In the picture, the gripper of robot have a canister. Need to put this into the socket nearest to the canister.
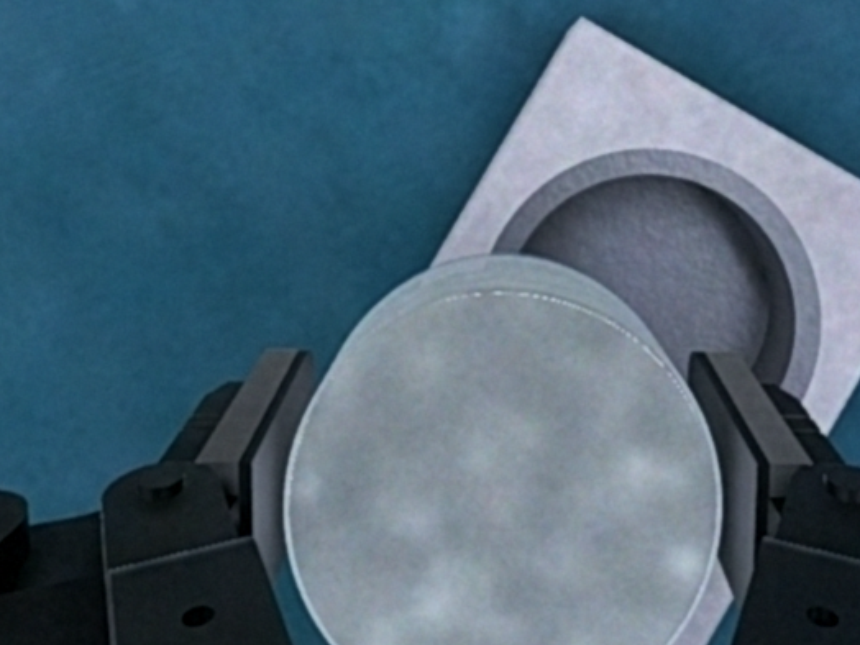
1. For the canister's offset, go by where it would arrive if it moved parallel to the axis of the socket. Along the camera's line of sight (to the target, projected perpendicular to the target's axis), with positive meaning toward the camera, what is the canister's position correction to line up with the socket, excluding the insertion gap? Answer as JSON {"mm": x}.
{"mm": 0.7}

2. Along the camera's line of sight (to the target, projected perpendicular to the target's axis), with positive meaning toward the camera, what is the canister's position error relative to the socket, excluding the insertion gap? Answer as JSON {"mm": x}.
{"mm": -0.7}

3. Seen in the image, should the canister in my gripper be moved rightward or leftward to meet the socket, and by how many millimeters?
Rightward, 30.4 mm

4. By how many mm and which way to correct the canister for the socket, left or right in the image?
30.4 mm right
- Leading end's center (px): (500, 425)
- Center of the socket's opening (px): (648, 321)
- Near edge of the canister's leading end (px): (453, 259)
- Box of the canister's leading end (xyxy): [328, 253, 671, 598]
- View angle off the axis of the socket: 15.8°
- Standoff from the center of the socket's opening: 32.2 mm
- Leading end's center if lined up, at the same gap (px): (679, 368)
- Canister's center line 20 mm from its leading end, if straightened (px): (500, 475)
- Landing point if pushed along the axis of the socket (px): (501, 367)
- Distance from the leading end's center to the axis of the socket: 30.4 mm
